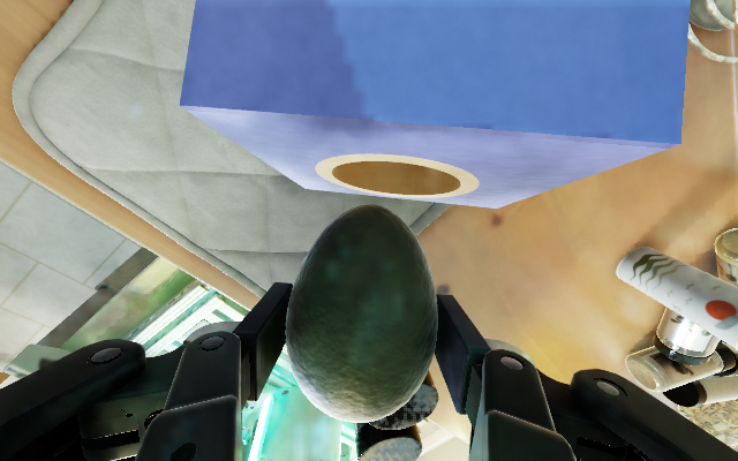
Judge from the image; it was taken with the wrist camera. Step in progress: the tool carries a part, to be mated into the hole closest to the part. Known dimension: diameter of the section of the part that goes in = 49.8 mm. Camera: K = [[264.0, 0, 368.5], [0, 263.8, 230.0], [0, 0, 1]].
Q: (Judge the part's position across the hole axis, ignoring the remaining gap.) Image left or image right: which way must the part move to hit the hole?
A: Image right
